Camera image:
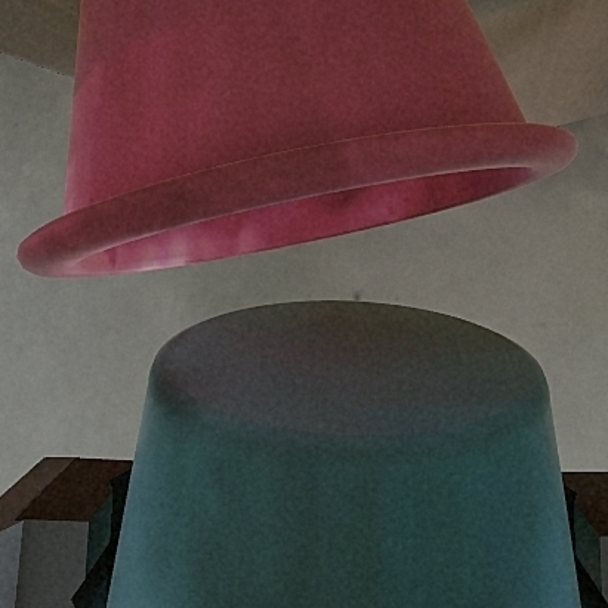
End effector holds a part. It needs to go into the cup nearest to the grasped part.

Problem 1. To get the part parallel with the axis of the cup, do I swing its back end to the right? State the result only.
Yes

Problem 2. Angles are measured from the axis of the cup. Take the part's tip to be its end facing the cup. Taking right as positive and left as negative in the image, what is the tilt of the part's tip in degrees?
13°

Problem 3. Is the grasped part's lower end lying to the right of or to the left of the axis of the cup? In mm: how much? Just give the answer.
Right, 1.3 mm

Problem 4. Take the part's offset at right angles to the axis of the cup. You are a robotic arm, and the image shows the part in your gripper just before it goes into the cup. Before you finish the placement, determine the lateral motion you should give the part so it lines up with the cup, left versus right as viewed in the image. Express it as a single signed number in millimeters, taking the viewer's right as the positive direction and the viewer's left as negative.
-1.3 mm

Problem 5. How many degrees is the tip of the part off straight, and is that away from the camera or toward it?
10°, toward the camera

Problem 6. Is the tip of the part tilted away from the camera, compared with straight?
No

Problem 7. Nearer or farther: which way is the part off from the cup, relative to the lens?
Farther

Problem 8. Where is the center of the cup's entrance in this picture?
[314, 227]

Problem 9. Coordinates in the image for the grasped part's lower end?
[346, 343]

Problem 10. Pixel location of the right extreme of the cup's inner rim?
[516, 185]

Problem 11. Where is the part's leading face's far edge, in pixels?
[341, 298]

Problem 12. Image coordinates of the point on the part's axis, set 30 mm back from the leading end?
[342, 554]

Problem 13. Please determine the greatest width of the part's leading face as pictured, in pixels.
397 px

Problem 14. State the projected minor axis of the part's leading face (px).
147 px

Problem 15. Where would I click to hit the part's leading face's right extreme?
[527, 345]

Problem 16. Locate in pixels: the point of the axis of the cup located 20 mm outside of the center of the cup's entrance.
[344, 378]

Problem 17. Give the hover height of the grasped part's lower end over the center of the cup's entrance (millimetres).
17.5 mm

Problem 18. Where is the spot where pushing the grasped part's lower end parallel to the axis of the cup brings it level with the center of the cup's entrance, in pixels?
[323, 230]

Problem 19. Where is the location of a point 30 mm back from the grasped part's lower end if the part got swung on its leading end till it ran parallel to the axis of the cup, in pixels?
[393, 574]
